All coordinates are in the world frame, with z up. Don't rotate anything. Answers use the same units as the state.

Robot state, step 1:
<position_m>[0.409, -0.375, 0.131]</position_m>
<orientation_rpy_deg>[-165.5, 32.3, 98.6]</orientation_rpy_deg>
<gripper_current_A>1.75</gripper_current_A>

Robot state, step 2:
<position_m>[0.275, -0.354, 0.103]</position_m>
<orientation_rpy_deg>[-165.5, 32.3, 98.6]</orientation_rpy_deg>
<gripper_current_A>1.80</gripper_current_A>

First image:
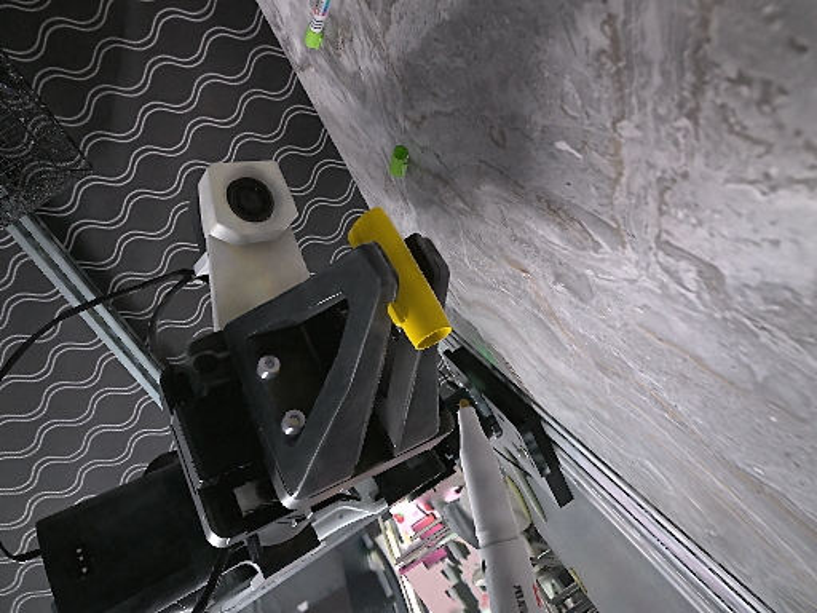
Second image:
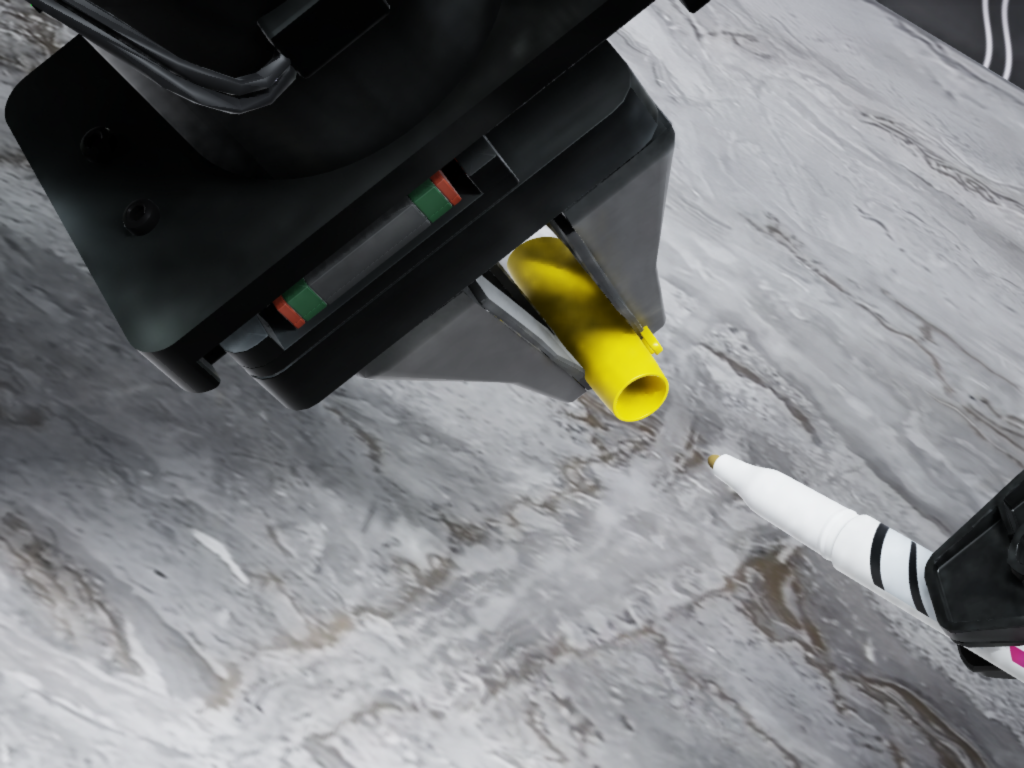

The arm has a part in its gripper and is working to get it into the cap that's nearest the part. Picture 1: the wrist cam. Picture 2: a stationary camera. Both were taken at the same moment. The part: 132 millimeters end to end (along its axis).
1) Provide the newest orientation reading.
[-165.5, 32.3, 98.6]
